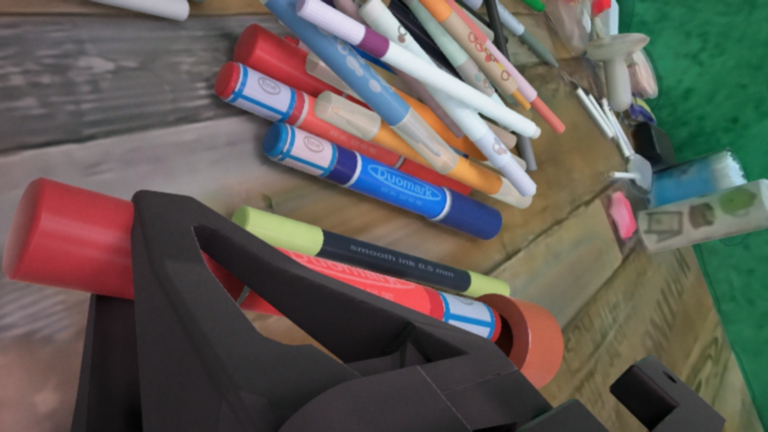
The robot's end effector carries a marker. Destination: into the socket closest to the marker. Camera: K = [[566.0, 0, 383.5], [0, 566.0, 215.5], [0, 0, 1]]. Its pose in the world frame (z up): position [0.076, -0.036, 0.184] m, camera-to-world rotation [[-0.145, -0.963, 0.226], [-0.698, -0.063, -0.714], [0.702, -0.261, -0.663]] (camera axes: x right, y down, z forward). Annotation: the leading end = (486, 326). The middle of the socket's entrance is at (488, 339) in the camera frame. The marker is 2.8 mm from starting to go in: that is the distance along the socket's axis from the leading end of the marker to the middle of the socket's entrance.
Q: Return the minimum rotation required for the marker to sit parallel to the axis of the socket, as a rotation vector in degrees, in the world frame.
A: [0, 0, 1]
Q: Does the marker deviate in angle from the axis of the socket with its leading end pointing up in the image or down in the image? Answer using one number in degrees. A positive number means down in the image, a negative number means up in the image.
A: +1
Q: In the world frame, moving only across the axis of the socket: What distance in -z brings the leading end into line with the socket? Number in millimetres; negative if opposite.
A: +1.3
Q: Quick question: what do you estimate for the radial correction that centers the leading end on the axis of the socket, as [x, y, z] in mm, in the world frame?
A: [-4.2, 0.8, -1.3]
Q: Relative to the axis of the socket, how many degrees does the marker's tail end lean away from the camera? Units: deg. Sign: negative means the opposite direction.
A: 0
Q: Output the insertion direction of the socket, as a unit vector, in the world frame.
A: [-0.19, -0.98, 0.00]
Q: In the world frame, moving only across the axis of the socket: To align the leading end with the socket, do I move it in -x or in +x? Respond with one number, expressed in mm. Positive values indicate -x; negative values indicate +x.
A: +4.2
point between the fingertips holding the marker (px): (143, 230)
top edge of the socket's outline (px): (493, 311)
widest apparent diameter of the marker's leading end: 40 px
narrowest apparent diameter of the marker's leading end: 32 px
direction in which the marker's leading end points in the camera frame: [0.71, 0.25, 0.65]
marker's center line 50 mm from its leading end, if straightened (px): (386, 307)
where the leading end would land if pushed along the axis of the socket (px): (490, 327)
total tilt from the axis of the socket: 1°
